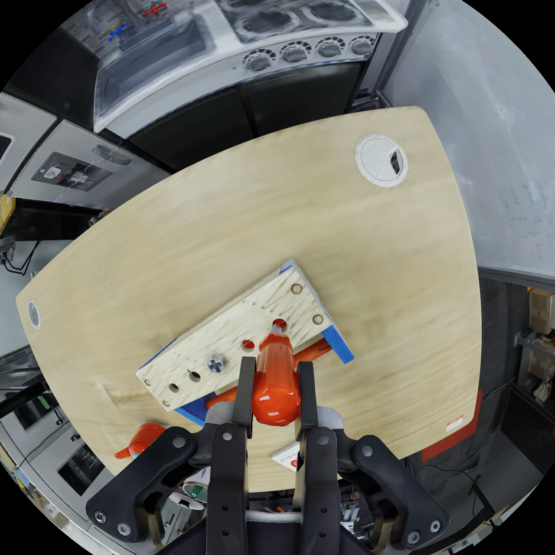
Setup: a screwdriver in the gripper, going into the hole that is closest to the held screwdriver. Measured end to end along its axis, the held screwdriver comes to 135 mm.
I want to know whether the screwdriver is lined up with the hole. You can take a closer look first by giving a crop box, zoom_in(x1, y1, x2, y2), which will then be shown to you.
zoom_in(220, 270, 320, 370)
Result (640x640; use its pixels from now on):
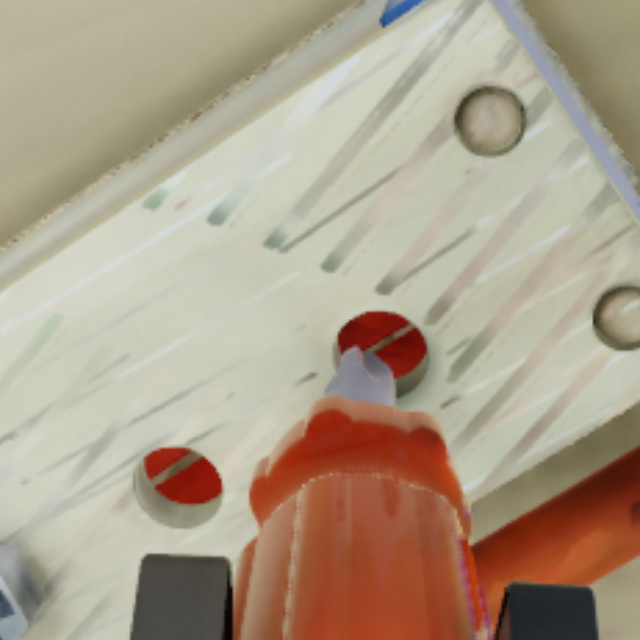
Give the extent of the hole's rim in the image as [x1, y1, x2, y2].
[332, 311, 427, 400]
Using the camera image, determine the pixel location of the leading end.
(359, 361)
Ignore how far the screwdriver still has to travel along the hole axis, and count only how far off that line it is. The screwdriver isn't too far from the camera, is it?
Yes, it is.
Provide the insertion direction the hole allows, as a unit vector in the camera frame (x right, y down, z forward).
[0.06, -0.14, 0.99]
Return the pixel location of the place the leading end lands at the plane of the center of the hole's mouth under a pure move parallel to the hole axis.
(359, 357)
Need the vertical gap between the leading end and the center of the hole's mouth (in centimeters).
0.17
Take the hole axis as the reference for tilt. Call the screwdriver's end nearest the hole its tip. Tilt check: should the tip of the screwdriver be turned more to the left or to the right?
right
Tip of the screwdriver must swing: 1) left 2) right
2
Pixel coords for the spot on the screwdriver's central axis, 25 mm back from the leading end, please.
(360, 412)
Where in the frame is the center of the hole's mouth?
(380, 356)
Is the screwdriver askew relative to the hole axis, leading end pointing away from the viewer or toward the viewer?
Away
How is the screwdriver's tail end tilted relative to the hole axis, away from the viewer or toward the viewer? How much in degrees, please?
4.6 degrees toward
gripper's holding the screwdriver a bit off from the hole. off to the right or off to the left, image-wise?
to the left
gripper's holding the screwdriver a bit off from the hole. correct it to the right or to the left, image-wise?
to the right
